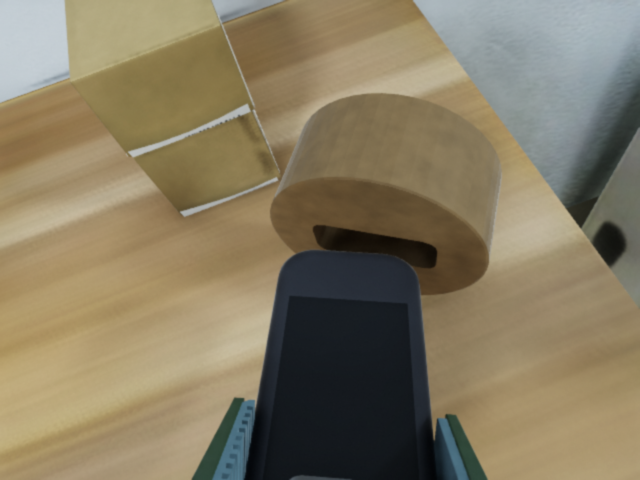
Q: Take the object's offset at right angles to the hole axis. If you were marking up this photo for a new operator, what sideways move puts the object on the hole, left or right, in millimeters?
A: Right, 9 mm
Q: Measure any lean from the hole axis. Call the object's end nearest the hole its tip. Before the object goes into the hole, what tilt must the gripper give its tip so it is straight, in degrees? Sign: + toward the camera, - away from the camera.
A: +17°
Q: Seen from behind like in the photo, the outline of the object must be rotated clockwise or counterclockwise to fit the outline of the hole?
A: counterclockwise
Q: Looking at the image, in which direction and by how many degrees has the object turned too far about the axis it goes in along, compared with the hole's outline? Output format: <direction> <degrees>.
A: clockwise 8
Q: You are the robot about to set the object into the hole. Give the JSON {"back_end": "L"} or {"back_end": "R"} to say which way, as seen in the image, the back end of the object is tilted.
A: {"back_end": "R"}
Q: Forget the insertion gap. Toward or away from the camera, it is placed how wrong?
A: Too much toward the camera
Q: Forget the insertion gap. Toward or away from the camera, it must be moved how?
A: Away from the camera
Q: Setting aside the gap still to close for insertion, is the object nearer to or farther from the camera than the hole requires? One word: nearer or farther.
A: nearer
